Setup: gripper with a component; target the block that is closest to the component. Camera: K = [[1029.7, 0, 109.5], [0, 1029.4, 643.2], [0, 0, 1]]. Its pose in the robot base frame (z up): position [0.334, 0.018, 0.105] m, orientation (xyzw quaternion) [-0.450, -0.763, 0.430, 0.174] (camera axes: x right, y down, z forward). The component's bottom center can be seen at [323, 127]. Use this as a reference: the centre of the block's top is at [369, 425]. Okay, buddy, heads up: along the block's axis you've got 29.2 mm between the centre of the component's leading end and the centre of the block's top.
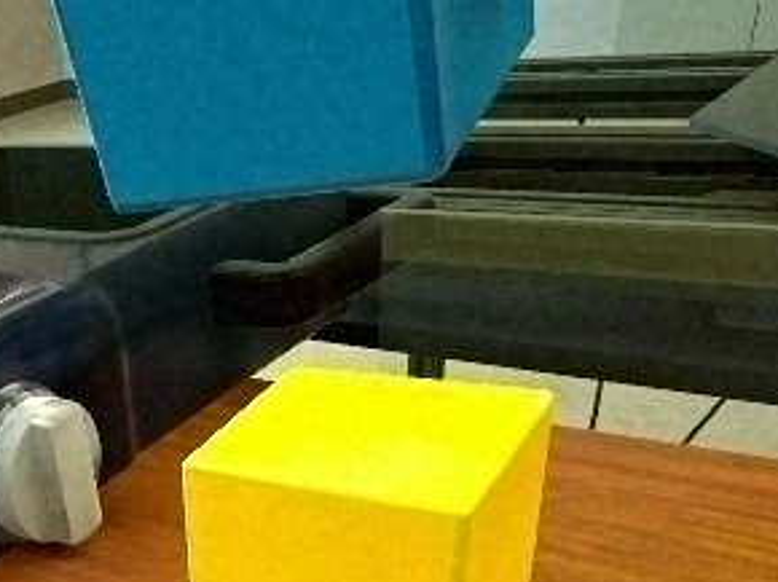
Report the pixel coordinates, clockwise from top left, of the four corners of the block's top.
[173, 464], [291, 362], [558, 387], [475, 512]
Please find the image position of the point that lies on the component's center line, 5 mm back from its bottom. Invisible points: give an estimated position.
[313, 67]
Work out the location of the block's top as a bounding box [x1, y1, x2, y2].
[173, 362, 558, 512]
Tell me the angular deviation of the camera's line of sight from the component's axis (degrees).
72
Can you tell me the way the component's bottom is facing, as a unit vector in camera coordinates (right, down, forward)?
[0.30, 0.70, 0.65]
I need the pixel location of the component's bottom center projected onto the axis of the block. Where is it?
[376, 118]
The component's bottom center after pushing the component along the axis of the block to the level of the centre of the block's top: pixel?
[324, 434]
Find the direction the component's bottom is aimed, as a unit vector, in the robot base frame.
[-0.21, 0.09, -0.97]
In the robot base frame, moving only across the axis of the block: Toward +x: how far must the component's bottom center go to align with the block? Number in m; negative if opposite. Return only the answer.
-0.0034
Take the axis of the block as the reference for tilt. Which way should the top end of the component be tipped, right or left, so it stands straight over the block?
It should be tipped right.
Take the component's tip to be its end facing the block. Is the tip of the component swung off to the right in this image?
Yes.
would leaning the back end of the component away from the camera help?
yes
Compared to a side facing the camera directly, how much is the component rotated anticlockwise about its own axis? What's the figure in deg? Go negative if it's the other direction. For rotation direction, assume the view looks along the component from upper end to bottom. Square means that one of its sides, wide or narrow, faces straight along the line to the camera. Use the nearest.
-24
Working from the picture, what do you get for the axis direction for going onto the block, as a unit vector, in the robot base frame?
[0.00, 0.00, -1.00]
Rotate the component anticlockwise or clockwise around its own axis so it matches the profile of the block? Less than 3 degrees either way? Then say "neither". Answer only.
neither
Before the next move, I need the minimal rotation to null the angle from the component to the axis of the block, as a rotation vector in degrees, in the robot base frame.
[-5, -12, 0]
